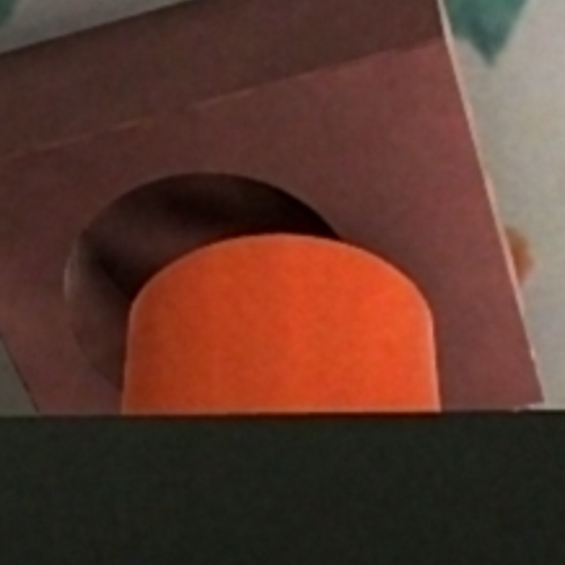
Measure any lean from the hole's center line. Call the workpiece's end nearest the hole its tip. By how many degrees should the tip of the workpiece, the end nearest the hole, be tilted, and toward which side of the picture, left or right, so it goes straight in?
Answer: 2° to the right
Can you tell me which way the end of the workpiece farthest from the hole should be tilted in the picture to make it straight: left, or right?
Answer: Left
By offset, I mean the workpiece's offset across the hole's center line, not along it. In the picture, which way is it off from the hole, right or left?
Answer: right
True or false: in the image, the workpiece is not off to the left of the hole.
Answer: True
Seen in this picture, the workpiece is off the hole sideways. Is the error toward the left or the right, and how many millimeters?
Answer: Toward the right, 10.3 mm
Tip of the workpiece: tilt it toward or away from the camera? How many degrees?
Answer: Away, 18°
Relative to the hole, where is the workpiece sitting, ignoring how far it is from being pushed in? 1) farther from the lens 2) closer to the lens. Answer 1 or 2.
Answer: 2
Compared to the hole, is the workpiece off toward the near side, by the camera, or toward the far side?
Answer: Toward the near side, 2.8 mm.
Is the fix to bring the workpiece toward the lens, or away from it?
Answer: Away from the lens, 2.8 mm.
